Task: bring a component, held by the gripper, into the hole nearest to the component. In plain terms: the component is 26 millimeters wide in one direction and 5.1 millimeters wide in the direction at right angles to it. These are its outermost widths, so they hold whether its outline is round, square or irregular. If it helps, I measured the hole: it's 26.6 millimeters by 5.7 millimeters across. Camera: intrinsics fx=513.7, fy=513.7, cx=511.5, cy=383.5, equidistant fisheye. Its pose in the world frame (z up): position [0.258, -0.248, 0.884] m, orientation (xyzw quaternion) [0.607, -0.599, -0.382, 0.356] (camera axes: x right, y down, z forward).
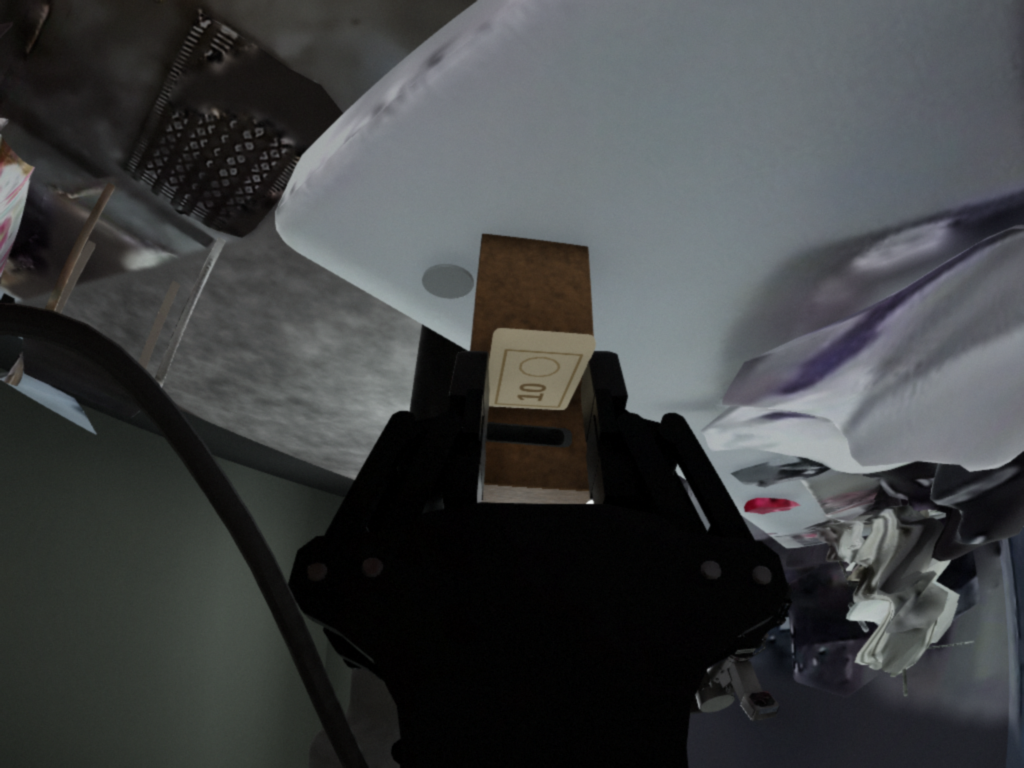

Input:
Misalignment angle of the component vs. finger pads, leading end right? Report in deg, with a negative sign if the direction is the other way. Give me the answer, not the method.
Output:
-7
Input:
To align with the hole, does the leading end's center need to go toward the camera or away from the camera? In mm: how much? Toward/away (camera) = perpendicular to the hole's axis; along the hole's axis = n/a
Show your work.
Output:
Leading end at [525, 403], hole at [524, 434]
Gap along the axis ≈ 11.4 mm
Pushed straight in, it lands at [520, 417]
Its miss has a component of 14.7 px away from the camera
Scale that way ≈ 2.8 px/mm
Offset = 14.7 / 2.8 = 5.2 mm
Answer: 5.2 mm toward
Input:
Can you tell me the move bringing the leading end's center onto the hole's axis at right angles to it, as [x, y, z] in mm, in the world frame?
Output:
[-0.2, -1.4, 6.0]
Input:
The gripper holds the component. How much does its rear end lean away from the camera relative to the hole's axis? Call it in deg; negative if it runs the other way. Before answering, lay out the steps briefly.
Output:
Leading end at [525, 403]
30 mm back along its center line: [541, 353]
If it were straight, that would be at [542, 354]
The difference has a component of 1.1 px away from the camera
At about 3.28 px/mm, that's 1.1 / 3.28 = 0.3 mm
Its rear end leans asin(0.3 / 30) = 1° that way, so its leading end points toward the camera
Answer: +1
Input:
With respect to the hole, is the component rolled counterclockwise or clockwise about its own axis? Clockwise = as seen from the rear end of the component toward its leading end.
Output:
counterclockwise
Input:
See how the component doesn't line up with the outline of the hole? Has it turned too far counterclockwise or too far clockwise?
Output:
counterclockwise
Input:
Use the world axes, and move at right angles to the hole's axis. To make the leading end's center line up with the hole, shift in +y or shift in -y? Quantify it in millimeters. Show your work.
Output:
Move right ≈ 3.2 mm, along [-0.13, -0.94, 0.30]
Move away from the camera ≈ -5.3 mm, along [-0.04, -0.30, -0.95]
y: 3.2 × -0.94 + -5.3 × -0.3 = -1.4 mm
Answer: 1.4 mm -y
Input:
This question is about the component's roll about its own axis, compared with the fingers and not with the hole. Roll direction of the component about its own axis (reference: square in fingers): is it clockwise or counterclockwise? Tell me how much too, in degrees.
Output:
1° counterclockwise
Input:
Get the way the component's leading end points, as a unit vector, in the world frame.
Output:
[-0.99, 0.12, 0.02]
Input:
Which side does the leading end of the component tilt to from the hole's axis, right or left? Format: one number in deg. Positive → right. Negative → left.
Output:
+1
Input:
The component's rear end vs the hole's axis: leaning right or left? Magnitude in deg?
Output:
1° left
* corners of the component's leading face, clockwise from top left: [484, 393], [565, 398], [566, 412], [484, 407]
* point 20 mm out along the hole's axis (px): [534, 409]
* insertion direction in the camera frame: [-0.13, 0.45, 0.89]
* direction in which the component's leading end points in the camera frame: [-0.11, 0.46, 0.88]
